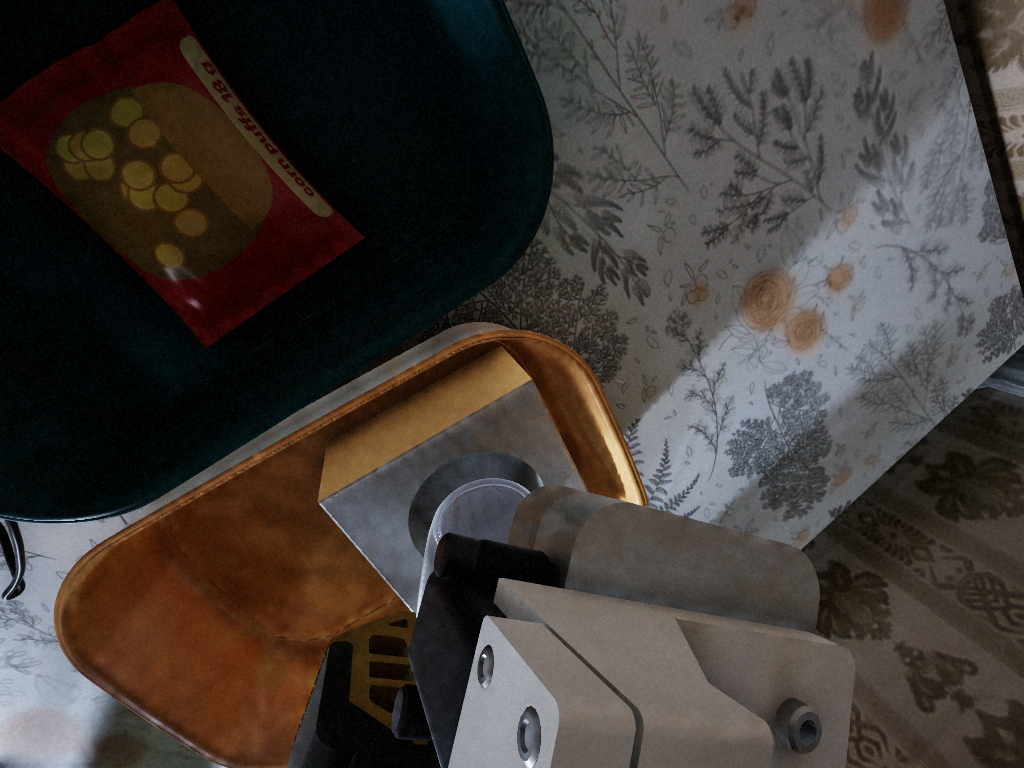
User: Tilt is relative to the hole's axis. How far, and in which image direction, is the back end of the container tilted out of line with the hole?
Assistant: 4° to the left
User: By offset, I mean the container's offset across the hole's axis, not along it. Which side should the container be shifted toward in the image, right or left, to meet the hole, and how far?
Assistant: Left, 1.6 mm
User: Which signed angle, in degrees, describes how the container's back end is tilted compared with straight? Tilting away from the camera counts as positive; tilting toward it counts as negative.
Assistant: +3°
